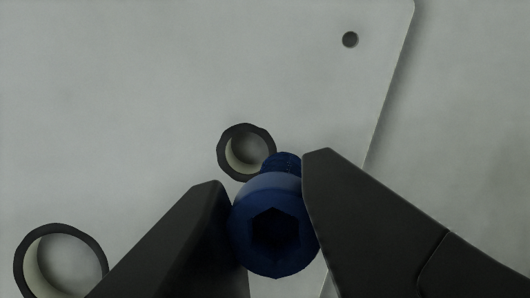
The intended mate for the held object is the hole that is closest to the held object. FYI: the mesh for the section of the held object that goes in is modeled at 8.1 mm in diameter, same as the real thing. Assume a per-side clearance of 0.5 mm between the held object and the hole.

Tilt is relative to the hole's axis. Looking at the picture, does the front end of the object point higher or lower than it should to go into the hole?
higher

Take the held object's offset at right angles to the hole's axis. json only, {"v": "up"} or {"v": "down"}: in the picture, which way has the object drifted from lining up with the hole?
{"v": "up"}

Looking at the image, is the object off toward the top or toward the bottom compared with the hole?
It's off toward the top of the image.

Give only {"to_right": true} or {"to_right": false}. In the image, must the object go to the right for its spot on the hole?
{"to_right": false}
